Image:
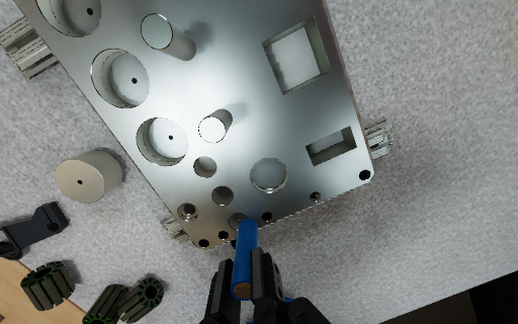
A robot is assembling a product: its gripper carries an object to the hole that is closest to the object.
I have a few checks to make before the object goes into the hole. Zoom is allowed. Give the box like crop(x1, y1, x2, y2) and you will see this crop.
crop(200, 180, 310, 290)
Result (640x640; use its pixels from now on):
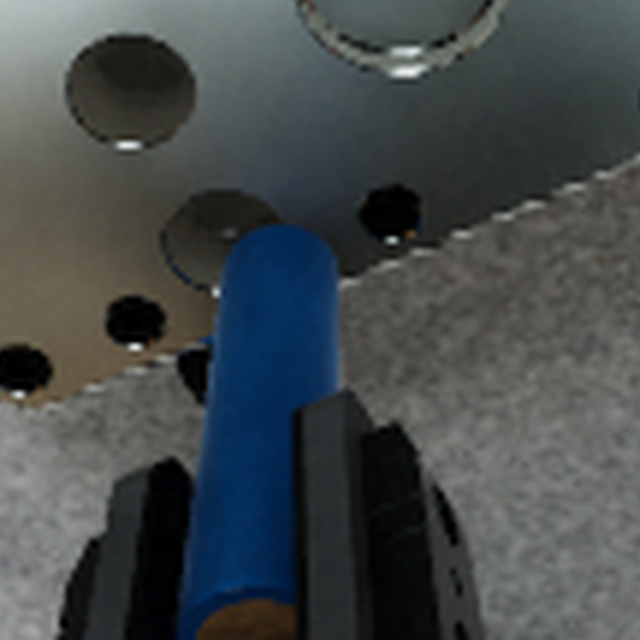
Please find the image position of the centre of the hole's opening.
(223, 241)
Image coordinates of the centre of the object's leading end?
(280, 271)
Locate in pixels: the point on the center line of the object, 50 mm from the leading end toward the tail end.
(265, 540)
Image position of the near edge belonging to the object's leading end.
(284, 222)
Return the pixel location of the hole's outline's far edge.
(220, 291)
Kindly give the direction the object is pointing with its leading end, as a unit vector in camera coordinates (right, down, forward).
[-0.01, -0.34, 0.94]
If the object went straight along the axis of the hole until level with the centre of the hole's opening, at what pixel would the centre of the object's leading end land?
(281, 262)
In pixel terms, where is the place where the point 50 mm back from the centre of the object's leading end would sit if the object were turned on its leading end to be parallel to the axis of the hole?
(271, 541)
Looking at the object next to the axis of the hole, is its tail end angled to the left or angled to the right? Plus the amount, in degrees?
left, 1 degree
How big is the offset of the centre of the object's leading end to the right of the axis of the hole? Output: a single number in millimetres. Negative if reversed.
9.2
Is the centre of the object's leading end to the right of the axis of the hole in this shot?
yes
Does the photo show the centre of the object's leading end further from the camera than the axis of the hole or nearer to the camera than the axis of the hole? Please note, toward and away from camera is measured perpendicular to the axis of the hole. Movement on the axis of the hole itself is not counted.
further
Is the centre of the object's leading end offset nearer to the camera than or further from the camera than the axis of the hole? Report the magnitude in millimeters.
further, 3.3 mm
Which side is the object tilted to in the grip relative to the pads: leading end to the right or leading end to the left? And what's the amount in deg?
0 degrees
